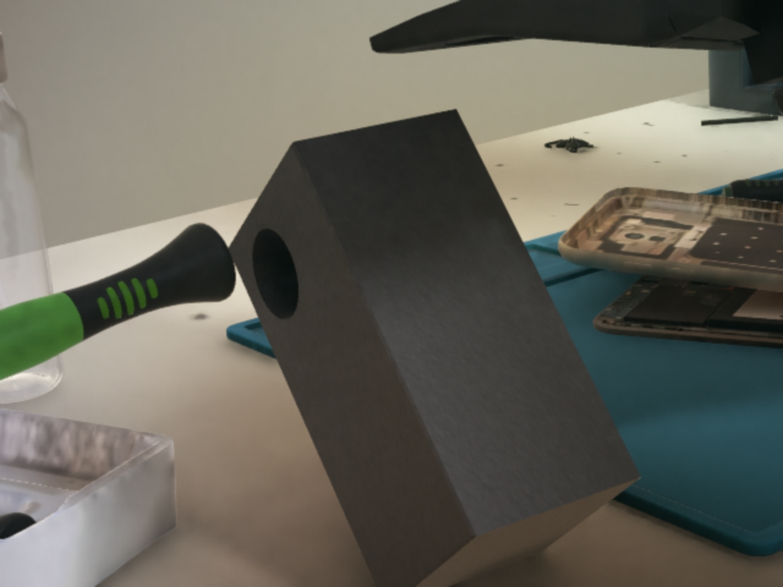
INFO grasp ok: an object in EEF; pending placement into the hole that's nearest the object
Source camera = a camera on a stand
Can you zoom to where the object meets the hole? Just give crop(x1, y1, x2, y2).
crop(0, 0, 450, 450)
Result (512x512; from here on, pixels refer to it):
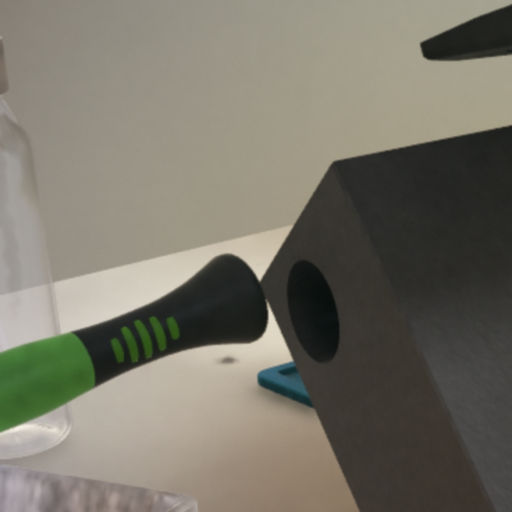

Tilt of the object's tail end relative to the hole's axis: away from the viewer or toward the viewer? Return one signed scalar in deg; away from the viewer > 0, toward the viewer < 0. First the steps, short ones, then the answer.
If it were straight, the object would be seen about 65° from end-on
It's seen about 63° from end-on
Its tail end leans 65 - 63 = 2° toward the viewer, so its leading end points away from the viewer
Answer: -2

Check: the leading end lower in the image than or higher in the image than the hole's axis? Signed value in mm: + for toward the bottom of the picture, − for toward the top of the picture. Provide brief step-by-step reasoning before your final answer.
Leading end at (248, 293), hole at (312, 311)
Gap along the axis ≈ 10.7 mm
Pushed straight in, it lands at (296, 282)
Its miss has a component of 32.5 px toward the top of the picture
Scale that way ≈ 5.14 px/mm
Offset = 32.5 / 5.14 = 6.3 mm
Answer: -6.3

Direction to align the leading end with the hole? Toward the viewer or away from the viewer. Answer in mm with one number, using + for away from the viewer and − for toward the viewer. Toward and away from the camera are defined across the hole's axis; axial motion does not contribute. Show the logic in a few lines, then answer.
Leading end at (248, 293), hole at (312, 311)
Gap along the axis ≈ 10.7 mm
Pushed straight in, it lands at (296, 282)
Its miss has a component of 8.4 px away from the viewer
Scale that way ≈ 2.28 px/mm
Offset = 8.4 / 2.28 = 3.7 mm
Answer: -3.7

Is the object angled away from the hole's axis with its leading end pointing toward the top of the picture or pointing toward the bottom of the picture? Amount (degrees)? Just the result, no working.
Up, 8 deg

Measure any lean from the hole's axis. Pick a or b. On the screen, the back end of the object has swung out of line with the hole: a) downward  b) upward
a
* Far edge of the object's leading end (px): (229, 299)
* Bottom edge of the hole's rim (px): (325, 363)
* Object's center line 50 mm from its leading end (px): (16, 386)
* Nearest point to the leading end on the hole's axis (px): (264, 323)
